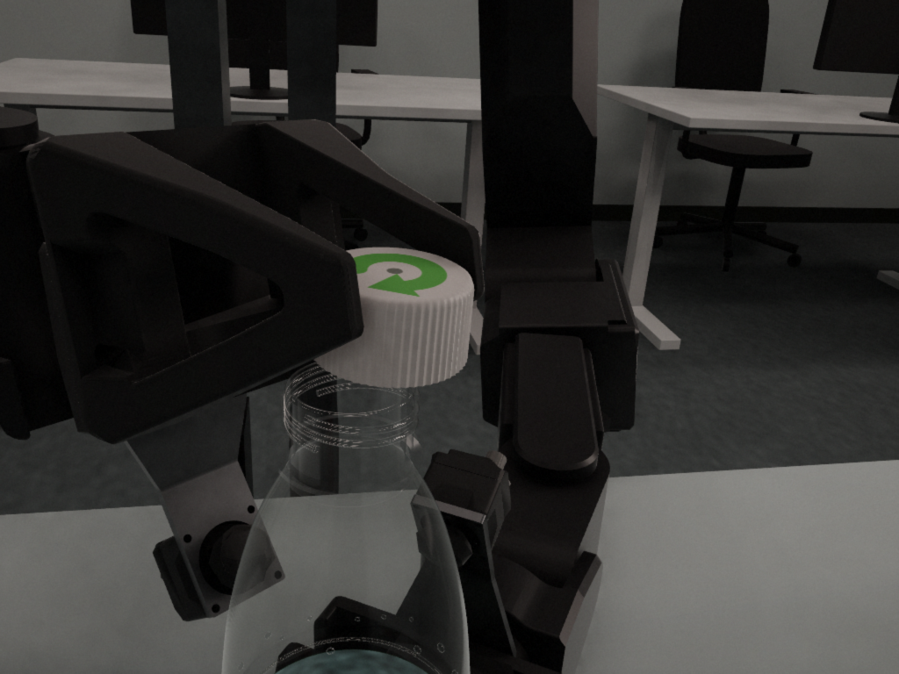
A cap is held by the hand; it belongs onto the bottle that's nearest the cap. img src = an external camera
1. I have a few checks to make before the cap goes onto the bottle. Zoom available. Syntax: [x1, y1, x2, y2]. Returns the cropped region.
[230, 140, 550, 460]
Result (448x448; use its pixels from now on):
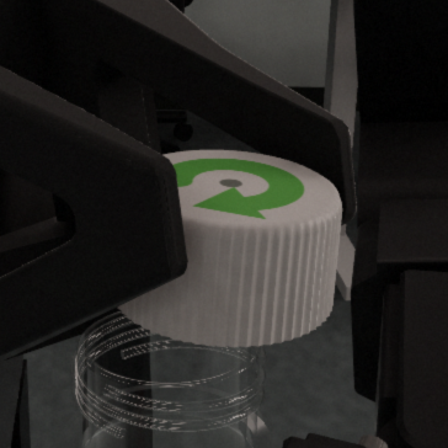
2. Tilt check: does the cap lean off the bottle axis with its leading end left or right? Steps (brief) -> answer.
Leading end at [223, 294]
10 mm back along its center line: [227, 230]
If it were straight, that would be at [225, 229]
The difference has a component of 2.0 px right
At about 7.17 px/mm, that's 2.0 / 7.17 = 0.3 mm
Its top leans asin(0.3 / 10) = 2° that way, so its leading end points left
Answer: Left
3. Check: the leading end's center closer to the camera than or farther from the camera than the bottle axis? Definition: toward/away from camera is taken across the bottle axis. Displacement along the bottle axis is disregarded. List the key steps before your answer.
Leading end at [223, 294], bottle at [169, 341]
Gap along the axis ≈ 10.2 mm
Pushed straight on, it lands at [221, 357]
Its miss has a component of 14.4 px closer to the camera
Scale that way ≈ 3.13 px/mm
Offset = 14.4 / 3.13 = 4.6 mm
Answer: Closer
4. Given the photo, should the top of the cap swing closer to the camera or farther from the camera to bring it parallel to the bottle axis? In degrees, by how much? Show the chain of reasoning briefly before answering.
If it were straight, the cap would be seen about 65° from end-on
It's seen about 64° from end-on
Its top leans 65 - 64 = 1° closer to the camera, so its leading end points farther from the camera
Answer: Farther, 1 degree
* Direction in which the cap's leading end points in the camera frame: [-0.09, 0.90, 0.42]
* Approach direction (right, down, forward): [-0.06, 0.91, 0.40]
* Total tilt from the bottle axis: 2 degrees
